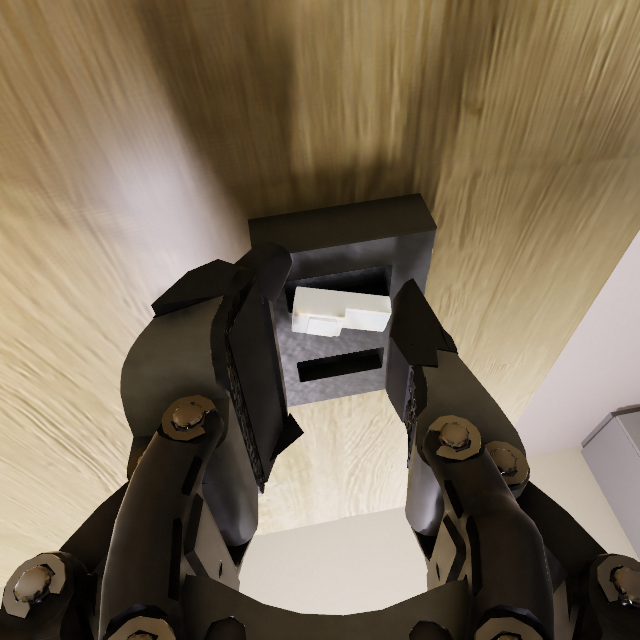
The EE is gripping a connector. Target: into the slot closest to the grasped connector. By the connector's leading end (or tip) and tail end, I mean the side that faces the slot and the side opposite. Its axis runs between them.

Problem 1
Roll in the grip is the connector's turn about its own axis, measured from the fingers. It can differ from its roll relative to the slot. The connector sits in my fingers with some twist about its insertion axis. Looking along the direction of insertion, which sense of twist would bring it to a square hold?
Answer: Counterclockwise
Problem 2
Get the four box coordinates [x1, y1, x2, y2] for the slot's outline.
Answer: [283, 264, 392, 313]
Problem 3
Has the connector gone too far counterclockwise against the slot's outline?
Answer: No
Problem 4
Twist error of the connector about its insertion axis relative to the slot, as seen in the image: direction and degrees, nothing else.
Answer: clockwise 11°
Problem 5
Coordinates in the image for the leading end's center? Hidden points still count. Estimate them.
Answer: (340, 301)
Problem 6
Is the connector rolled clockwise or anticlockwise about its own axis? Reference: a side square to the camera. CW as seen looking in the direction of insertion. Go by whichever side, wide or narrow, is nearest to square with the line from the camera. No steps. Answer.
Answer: Clockwise
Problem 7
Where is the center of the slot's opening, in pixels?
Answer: (339, 289)
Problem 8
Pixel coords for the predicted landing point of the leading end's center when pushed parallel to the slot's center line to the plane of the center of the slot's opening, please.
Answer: (338, 291)
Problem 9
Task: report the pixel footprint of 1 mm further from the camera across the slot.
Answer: 2.3
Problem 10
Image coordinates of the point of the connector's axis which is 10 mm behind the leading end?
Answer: (341, 330)
